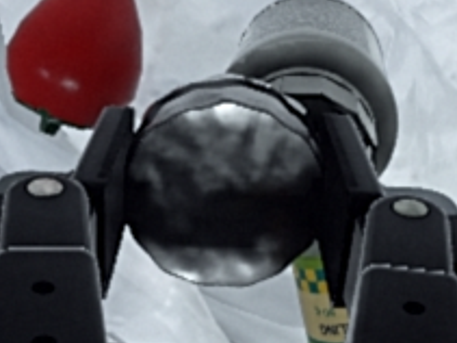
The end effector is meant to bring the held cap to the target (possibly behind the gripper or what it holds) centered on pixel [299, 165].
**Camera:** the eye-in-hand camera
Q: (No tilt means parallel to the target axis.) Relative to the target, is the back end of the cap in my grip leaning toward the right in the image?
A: Yes
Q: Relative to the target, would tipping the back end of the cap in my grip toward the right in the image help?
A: No
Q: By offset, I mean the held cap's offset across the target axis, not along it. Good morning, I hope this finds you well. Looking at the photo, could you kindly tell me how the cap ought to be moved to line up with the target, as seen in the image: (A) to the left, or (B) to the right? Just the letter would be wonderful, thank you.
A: B
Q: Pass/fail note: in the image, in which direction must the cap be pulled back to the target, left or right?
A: Right
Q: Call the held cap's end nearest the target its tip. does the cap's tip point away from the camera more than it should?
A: yes
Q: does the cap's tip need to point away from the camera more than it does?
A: no
